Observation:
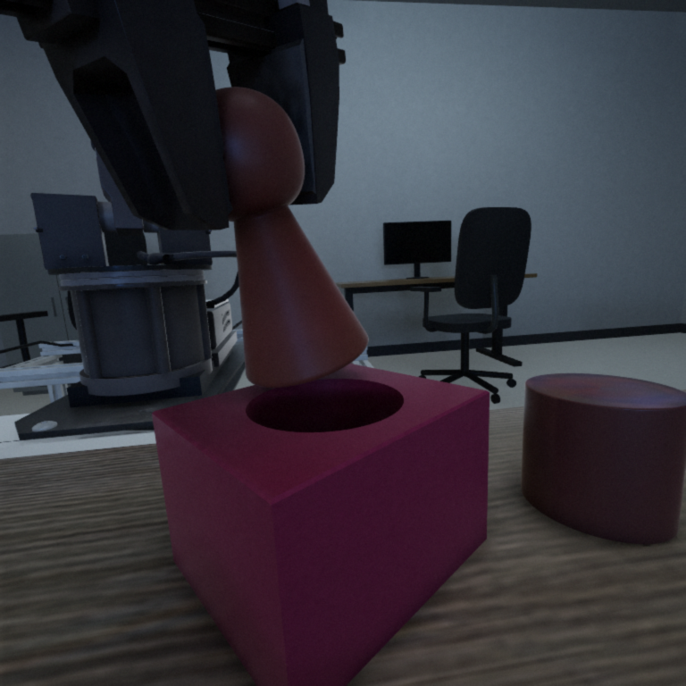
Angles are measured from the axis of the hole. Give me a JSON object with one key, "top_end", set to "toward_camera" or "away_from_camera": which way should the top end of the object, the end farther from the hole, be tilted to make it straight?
{"top_end": "away_from_camera"}
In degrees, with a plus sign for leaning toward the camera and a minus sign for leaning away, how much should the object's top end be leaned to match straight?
-10°
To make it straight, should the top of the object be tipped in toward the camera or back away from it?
It should be tipped 10 degrees back away from the camera.
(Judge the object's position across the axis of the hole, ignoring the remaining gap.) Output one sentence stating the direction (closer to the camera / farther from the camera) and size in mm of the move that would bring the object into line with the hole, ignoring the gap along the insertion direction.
Move it 19.9 mm closer to the camera.
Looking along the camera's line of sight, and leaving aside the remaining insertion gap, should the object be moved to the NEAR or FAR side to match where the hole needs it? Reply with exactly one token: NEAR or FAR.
NEAR
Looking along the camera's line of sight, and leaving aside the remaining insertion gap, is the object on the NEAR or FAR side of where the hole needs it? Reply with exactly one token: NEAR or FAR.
FAR
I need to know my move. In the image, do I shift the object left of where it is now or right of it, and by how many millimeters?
Right of it, 4.0 mm
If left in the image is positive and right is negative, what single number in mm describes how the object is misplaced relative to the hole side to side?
+4.0 mm
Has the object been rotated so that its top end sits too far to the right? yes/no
no
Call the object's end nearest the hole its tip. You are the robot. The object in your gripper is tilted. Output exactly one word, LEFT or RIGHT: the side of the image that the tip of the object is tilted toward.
RIGHT
